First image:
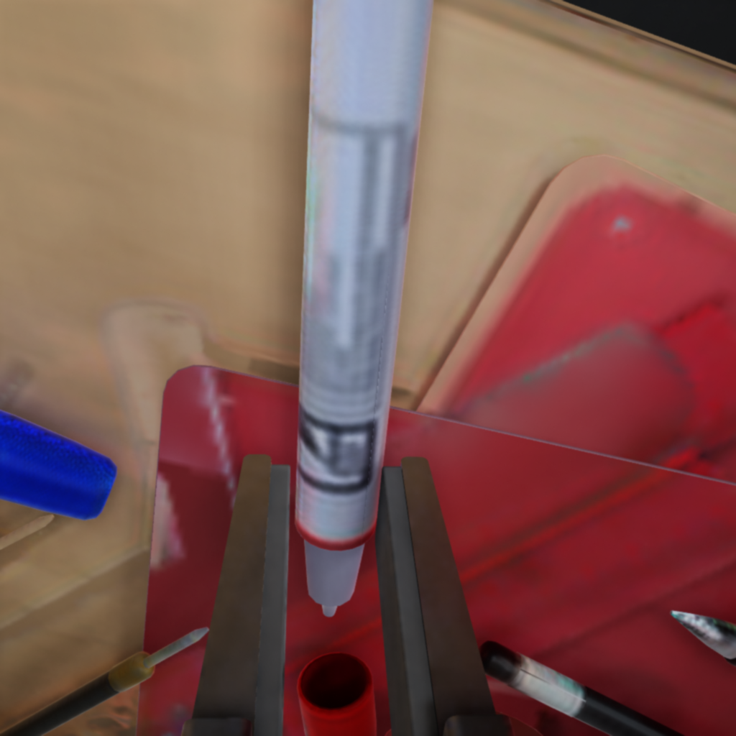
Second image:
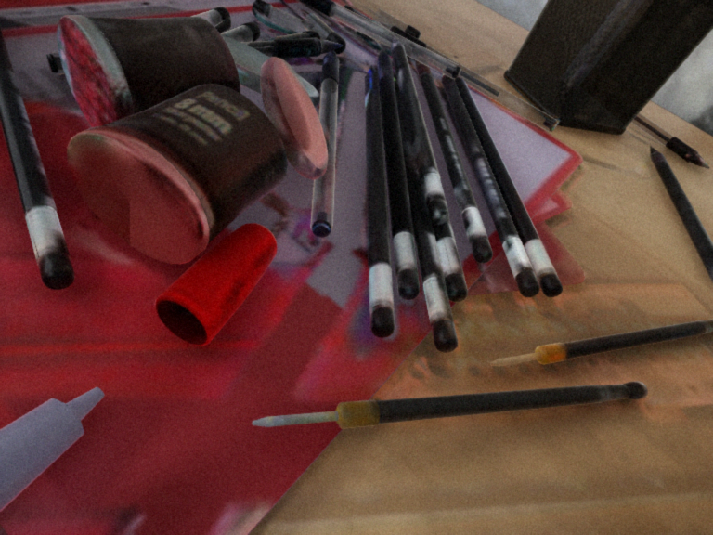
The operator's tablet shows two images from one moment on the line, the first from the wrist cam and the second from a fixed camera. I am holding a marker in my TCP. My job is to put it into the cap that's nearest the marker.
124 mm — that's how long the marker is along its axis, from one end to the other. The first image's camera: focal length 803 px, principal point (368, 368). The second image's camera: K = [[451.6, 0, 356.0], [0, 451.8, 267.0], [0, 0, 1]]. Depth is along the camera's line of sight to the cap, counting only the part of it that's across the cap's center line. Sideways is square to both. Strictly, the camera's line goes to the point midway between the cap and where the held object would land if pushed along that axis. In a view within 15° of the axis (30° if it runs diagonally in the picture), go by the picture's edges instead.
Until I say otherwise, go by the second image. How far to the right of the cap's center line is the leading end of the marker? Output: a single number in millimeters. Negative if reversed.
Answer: -2.1
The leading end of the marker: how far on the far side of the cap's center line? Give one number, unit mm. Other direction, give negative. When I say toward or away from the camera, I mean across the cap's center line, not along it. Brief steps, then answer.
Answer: The second image: leading end at (100, 391), cap at (181, 322)
The first image: leading end at (328, 612), cap at (334, 680)
Let g be the gap along the axis, d the offset away from the second image's camera, and s the offset to the right in the second image
s ≈ -2.1 mm
In the second image it looks 19.7 mm out along the axis: 0.9 g + 0.43 d = 19.7
In the first image it looks 0.4 mm across the axis (right is positive): 0.57 d - 0.82 s = 0.4
Solving: g = 23.0 mm, d = -2.3 mm
So: -2.3
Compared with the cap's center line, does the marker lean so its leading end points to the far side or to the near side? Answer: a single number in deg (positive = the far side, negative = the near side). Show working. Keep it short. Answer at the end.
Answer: If it were straight, the marker would be seen about 75° from end-on
It's seen about 75° from end-on
Its back end leans 75 - 75 = 0°
So: 0
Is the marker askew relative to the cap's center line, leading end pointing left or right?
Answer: right
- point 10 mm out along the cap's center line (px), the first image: (330, 647)
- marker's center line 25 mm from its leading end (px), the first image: (337, 518)
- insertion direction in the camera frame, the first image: [0.06, 0.87, 0.48]
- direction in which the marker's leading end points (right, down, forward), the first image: [-0.09, 0.83, 0.55]
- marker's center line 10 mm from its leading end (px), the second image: (50, 428)
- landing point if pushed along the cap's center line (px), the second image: (177, 313)
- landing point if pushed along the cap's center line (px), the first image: (337, 692)
